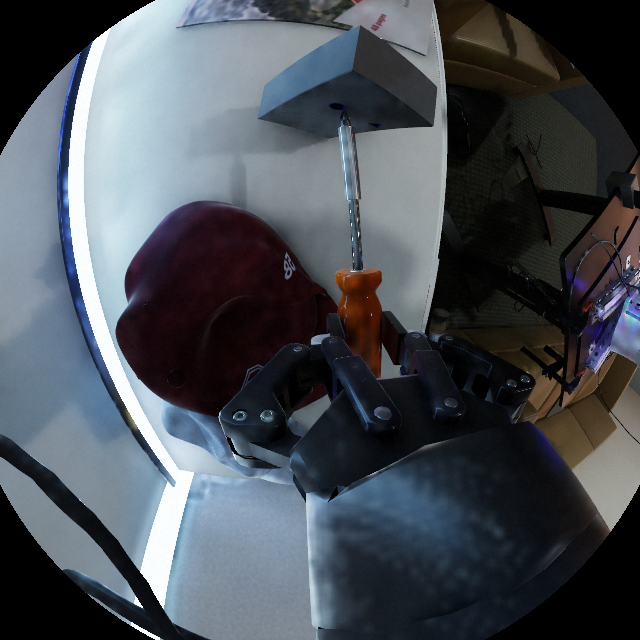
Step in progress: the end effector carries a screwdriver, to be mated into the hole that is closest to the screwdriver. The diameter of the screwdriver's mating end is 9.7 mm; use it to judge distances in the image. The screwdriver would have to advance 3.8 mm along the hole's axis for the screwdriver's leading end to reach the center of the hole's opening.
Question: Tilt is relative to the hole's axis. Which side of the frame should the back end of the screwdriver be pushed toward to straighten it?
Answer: Left
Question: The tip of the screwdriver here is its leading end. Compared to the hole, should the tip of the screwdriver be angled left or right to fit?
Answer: Right.
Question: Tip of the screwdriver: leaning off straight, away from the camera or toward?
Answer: Away
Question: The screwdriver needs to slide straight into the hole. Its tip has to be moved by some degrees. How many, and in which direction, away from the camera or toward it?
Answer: 3 degrees, toward the camera.
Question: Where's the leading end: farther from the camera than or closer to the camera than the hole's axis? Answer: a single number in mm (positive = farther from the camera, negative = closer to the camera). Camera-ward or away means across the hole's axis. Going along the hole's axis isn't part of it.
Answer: -2.6
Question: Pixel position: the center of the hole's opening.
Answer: x=337, y=106
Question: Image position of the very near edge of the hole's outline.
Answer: x=338, y=103
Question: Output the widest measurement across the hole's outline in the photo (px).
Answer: 17
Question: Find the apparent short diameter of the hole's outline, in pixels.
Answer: 6
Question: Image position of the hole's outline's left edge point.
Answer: x=329, y=105
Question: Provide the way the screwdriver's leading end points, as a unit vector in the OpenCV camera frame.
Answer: [-0.09, -0.92, -0.37]
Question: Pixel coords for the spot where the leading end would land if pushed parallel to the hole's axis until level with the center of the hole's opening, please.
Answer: x=344, y=106
